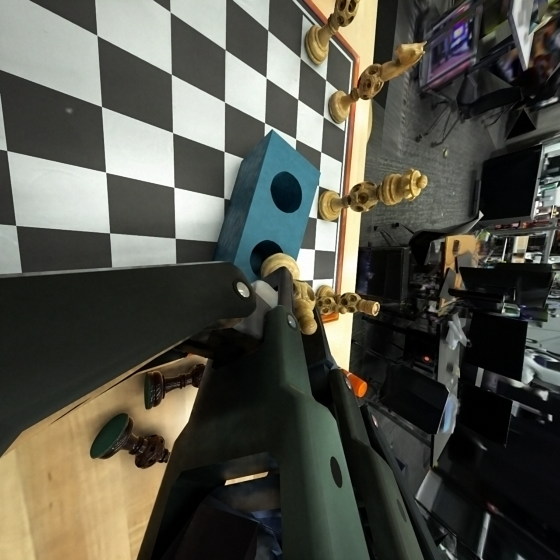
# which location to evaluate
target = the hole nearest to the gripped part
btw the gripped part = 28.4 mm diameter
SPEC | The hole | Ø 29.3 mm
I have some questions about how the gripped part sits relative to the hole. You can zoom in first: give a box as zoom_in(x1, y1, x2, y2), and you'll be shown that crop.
zoom_in(200, 170, 420, 390)
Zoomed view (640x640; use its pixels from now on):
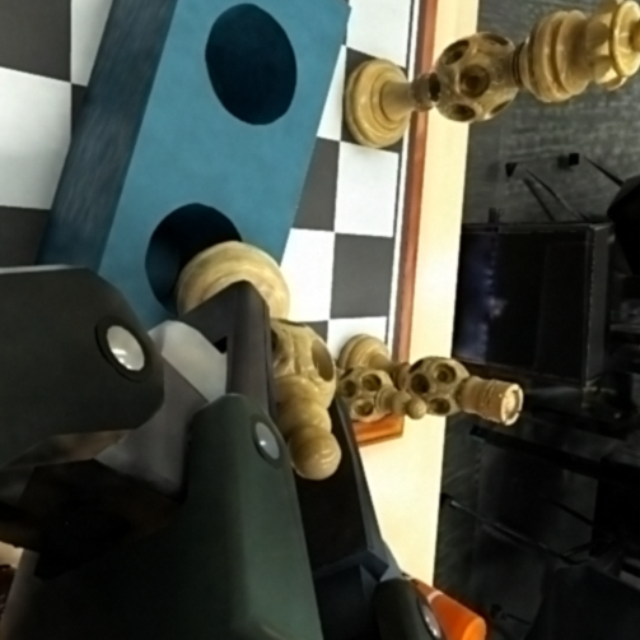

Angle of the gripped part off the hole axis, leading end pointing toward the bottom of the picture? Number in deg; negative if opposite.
-16

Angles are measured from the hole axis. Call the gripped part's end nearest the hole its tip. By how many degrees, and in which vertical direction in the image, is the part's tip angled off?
16° up

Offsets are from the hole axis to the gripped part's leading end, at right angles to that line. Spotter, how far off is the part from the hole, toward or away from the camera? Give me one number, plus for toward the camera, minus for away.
-5.6 mm

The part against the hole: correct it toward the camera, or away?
toward the camera

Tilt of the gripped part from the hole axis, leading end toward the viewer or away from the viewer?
Away

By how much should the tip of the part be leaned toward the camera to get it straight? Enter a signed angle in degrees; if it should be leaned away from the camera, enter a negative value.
22°

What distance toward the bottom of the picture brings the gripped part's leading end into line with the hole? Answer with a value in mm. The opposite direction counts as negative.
-7.7

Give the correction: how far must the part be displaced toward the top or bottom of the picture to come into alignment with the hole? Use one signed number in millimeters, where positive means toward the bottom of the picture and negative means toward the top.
-7.7 mm
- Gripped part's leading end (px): (229, 296)
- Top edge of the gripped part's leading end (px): (239, 240)
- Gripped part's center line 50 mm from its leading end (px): (283, 397)
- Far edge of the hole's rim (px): (245, 268)
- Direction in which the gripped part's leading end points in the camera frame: [-0.18, -0.37, 0.91]
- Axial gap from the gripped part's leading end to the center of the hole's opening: 7.6 mm
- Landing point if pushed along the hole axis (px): (213, 294)
